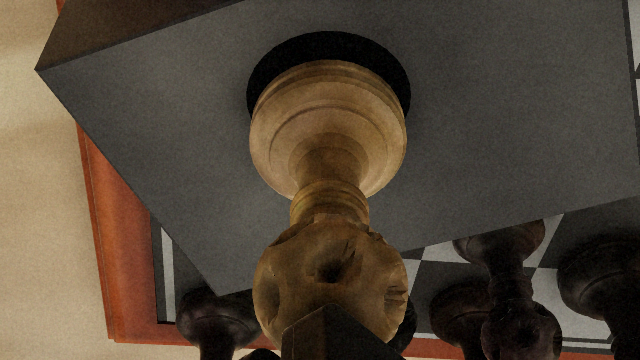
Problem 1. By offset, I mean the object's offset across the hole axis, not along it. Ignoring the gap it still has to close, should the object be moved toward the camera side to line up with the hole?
Yes
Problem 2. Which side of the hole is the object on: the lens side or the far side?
the far side
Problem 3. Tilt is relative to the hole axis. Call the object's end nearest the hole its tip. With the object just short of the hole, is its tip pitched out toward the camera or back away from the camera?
Back away from the camera
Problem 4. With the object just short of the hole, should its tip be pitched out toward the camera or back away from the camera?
Out toward the camera
